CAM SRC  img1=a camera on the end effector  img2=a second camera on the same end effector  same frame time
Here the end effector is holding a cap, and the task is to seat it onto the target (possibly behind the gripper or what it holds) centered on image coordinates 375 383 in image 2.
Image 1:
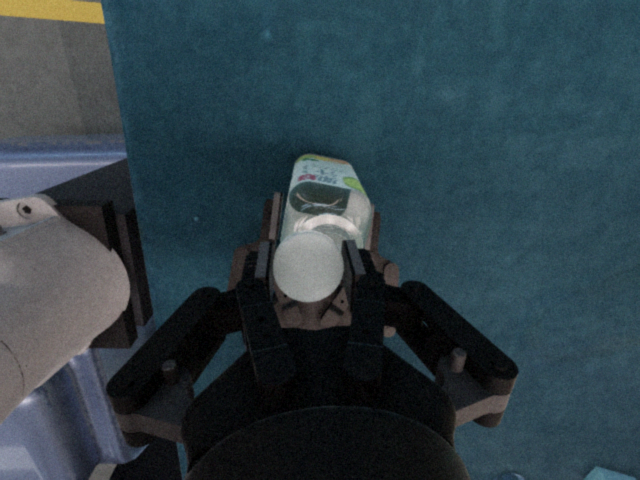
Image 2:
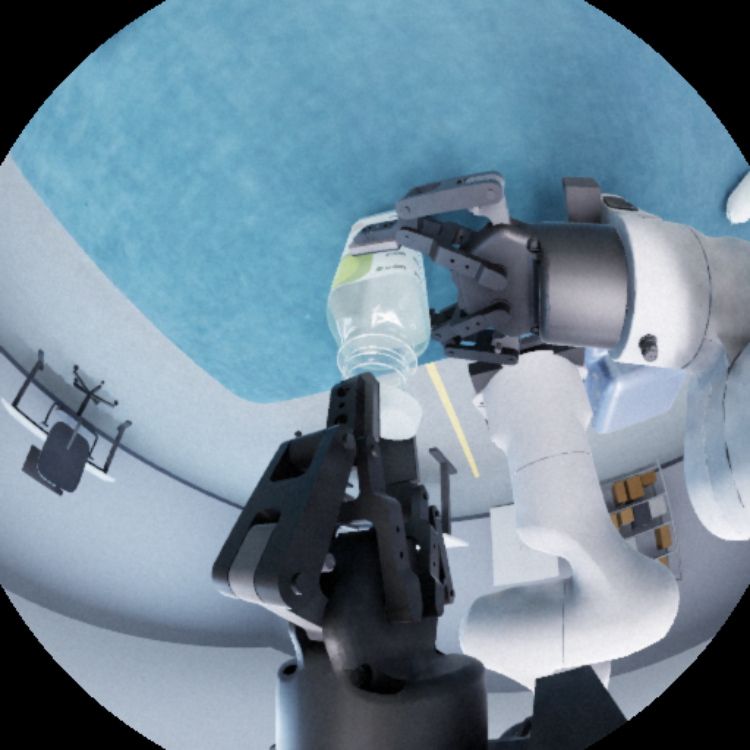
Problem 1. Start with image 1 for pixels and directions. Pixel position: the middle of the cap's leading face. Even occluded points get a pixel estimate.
(307, 264)

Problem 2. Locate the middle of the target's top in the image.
(328, 258)

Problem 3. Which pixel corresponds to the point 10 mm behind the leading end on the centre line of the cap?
(308, 267)

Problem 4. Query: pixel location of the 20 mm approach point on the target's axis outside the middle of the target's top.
(329, 274)

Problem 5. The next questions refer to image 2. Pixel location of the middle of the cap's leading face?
(386, 404)

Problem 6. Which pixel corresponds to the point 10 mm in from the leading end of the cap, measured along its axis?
(380, 420)

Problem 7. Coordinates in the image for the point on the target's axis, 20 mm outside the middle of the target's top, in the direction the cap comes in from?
(372, 417)

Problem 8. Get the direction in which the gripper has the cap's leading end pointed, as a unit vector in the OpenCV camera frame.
[0.32, -0.78, 0.54]

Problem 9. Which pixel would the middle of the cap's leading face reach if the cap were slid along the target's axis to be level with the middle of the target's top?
(387, 395)

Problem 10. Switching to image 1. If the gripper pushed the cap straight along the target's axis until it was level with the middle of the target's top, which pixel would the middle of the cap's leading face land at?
(307, 259)

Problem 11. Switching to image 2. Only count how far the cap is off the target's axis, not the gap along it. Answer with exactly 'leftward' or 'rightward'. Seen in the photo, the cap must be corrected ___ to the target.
leftward

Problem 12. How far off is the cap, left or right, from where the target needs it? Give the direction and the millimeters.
6.7 mm right

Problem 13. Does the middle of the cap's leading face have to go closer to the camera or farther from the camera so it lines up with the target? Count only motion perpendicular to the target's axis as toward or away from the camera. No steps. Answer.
Closer

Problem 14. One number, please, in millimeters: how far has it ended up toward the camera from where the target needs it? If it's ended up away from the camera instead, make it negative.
-9.8 mm

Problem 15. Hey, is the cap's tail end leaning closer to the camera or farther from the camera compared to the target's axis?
Farther

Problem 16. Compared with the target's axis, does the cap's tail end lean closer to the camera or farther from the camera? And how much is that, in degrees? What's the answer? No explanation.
Farther, 5.0°

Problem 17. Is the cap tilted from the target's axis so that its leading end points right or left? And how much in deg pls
Right, 14.6°

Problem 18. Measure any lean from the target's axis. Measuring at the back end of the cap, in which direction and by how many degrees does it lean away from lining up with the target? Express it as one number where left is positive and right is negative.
+14.6°
